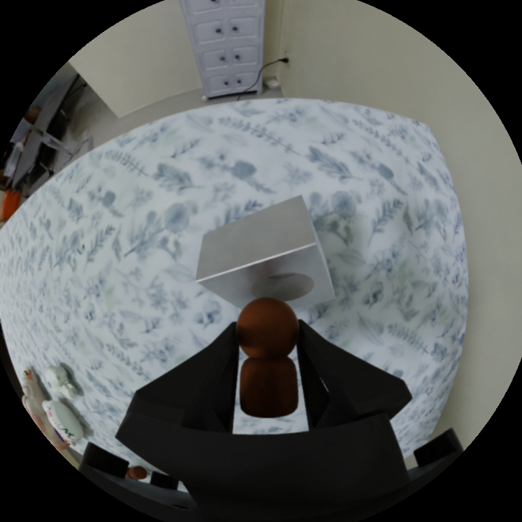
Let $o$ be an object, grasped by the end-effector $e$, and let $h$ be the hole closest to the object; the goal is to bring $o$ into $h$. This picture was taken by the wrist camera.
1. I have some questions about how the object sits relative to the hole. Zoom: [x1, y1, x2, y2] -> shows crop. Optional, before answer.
[160, 190, 370, 400]
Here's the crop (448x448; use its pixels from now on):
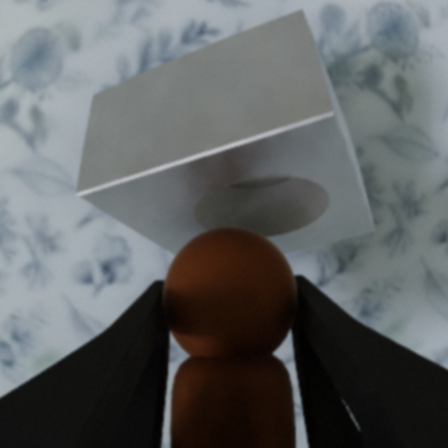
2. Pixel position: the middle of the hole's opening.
[262, 211]
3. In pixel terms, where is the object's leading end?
[228, 228]
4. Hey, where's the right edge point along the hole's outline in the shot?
[329, 204]
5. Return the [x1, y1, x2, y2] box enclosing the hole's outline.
[194, 175, 329, 238]
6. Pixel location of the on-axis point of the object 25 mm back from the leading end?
[230, 318]
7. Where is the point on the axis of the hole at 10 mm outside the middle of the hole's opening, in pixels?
[266, 246]
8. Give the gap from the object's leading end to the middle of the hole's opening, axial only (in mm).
1.3
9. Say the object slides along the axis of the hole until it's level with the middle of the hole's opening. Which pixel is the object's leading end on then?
[227, 224]
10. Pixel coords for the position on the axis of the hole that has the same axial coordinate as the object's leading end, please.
[262, 215]
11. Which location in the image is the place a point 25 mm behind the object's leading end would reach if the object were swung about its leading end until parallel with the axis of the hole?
[233, 316]
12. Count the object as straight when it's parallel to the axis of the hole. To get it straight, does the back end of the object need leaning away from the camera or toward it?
Toward the camera
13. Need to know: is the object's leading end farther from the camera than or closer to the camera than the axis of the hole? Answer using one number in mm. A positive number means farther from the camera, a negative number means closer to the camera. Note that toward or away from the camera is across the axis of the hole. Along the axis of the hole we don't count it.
6.6
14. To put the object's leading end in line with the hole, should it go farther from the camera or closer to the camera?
closer
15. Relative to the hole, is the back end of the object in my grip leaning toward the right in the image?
No
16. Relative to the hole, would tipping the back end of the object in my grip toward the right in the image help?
Yes
